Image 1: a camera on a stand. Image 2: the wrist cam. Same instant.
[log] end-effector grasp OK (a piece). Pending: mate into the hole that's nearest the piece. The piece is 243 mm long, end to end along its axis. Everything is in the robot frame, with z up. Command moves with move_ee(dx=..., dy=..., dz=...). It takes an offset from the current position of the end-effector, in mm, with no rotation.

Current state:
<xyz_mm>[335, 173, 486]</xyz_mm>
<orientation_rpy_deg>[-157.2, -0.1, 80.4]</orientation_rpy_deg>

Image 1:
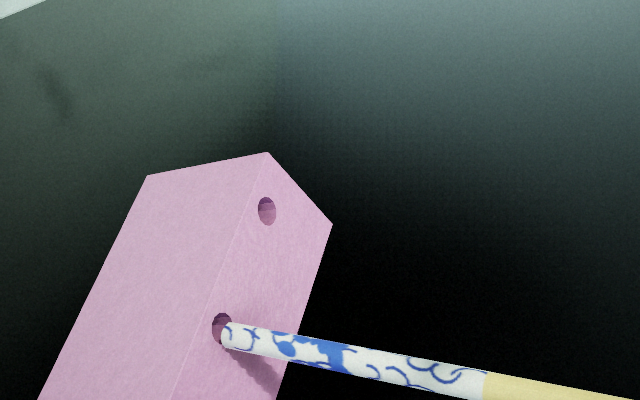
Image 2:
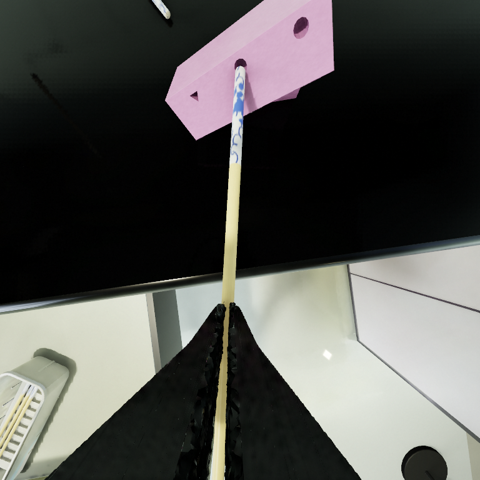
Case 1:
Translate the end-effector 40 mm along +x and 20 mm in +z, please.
move_ee(dx=40, dy=0, dz=20)
